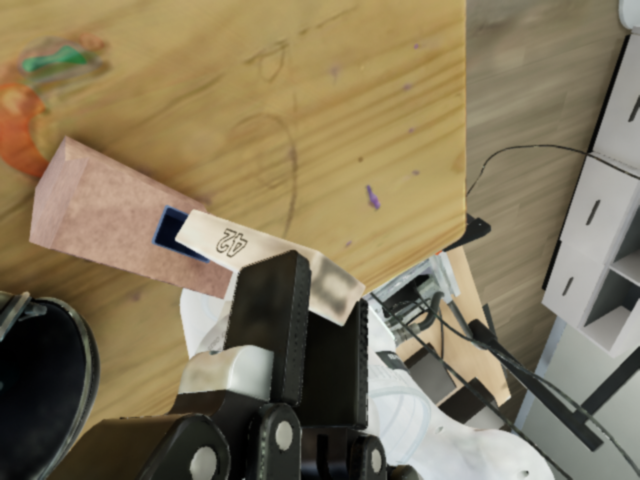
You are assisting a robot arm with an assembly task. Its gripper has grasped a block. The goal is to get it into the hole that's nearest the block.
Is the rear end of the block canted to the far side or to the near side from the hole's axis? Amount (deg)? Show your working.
If it were straight, the block would be seen about 32° from end-on
It's seen about 30° from end-on
Its rear end leans 32 - 30 = 2° to the near side, so its leading end points to the far side
Answer: Near side, 2°
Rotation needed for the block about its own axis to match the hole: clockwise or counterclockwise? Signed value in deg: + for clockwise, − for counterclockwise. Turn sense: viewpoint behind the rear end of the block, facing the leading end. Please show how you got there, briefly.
Across its leading end, its midline runs from [198, 253] to [216, 223]
Matched to the hole, that would run from [200, 254] to [214, 222]
So it's rolled about 8° clockwise
Answer: -8
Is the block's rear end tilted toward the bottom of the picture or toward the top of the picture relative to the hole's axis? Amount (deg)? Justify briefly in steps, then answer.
Leading end at [207, 238]
50 mm back along its center line: [280, 269]
If it were straight, that would be at [290, 250]
The difference has a component of 19.7 px toward the bottom of the picture
At about 3.08 px/mm, that's 19.7 / 3.08 = 6.4 mm
Its rear end leans asin(6.4 / 50) = 7° that way, so its leading end points toward the top of the picture
Answer: Down, 7°
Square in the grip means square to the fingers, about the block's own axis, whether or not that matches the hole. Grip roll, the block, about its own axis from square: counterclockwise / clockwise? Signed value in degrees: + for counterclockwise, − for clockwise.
1
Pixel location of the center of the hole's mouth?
[188, 235]
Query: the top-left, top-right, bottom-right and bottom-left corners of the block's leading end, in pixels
[192, 208], [238, 237], [221, 265], [173, 239]
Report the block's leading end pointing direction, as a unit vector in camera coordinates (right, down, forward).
[-0.67, -0.20, 0.72]
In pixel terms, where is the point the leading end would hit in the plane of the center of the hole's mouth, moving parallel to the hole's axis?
[188, 235]
